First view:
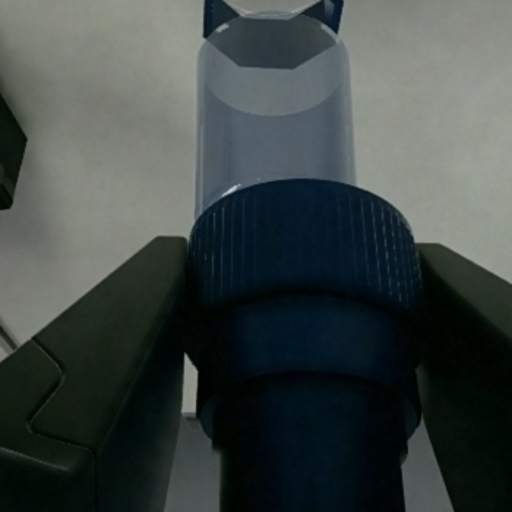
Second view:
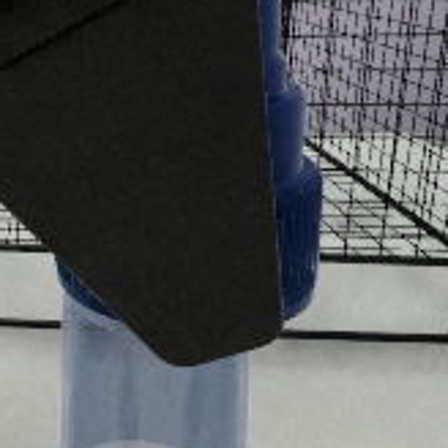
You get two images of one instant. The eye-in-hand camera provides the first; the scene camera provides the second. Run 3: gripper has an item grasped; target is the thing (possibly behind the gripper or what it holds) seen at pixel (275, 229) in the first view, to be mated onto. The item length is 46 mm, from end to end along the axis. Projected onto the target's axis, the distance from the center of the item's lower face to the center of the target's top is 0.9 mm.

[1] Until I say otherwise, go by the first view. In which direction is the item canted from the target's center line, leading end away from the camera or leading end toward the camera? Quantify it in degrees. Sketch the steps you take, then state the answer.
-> Leading end at (300, 248)
30 mm back along its center line: (311, 504)
If it were straight, that would be at (311, 506)
The difference has a component of 2.4 px toward the camera
At about 3.67 px/mm, that's 2.4 / 3.67 = 0.7 mm
Its rear end leans asin(0.7 / 30) = 1° that way, so its leading end points away from the camera
Answer: 1 degree away
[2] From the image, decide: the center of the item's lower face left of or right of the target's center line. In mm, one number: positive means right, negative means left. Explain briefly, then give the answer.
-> Leading end at (300, 248), target at (275, 229)
Gap along the axis ≈ 0.9 mm
Pushed straight on, it lands at (299, 241)
Its miss has a component of 23.5 px right
Scale that way ≈ 8.07 px/mm
Offset = 23.5 / 8.07 = 2.9 mm
Answer: +2.9
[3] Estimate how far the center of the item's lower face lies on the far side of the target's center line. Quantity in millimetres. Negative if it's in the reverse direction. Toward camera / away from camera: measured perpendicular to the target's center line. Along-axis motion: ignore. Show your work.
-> The first view: leading end at (300, 248), target at (275, 229)
The second view: leading end at (178, 274), target at (154, 291)
Let g be the gap along the axis, d the offset away from the first view's camera, and s the offset to the right in the first view
s ≈ 2.9 mm
In the first view it looks 2.2 mm out along the axis: 0.82 g + 0.57 d - 0.01 s = 2.2
In the second view it looks 2.6 mm across the axis (right is positive): 1.0 d - 0.02 s = 2.6
Solving: g = 0.9 mm, d = 2.7 mm
Answer: +2.7
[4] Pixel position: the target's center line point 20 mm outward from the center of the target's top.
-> (279, 387)
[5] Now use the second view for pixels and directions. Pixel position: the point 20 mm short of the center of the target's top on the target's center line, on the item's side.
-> (161, 120)
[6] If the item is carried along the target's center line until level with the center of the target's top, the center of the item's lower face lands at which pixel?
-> (178, 281)
